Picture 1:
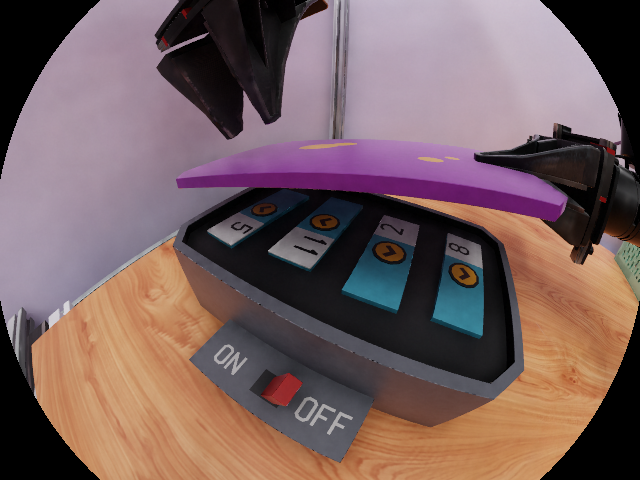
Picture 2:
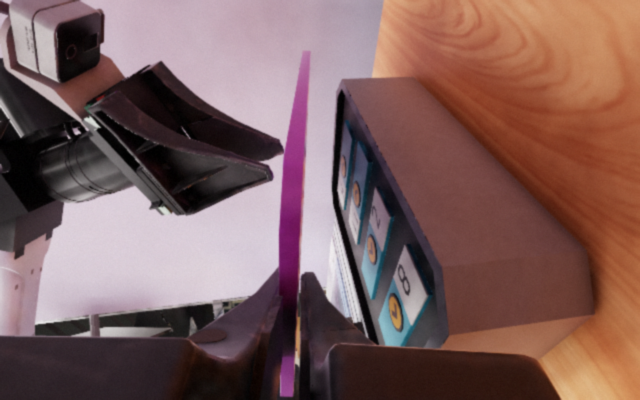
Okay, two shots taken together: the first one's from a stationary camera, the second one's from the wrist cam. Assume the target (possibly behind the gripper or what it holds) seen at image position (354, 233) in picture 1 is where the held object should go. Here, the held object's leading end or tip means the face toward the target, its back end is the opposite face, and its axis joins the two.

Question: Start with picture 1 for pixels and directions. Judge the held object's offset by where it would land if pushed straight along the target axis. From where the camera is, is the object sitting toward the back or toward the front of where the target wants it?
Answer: back
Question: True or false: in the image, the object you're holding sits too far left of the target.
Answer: True
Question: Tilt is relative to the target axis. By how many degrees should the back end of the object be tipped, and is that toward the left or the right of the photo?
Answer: 7°, toward the right.
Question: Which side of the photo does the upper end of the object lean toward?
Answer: The left.
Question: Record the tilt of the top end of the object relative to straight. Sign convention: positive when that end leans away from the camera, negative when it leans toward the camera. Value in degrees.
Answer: 5°
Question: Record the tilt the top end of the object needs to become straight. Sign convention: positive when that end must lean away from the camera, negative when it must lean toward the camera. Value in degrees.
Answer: -5°
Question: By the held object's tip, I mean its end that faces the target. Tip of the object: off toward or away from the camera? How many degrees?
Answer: Toward, 5°
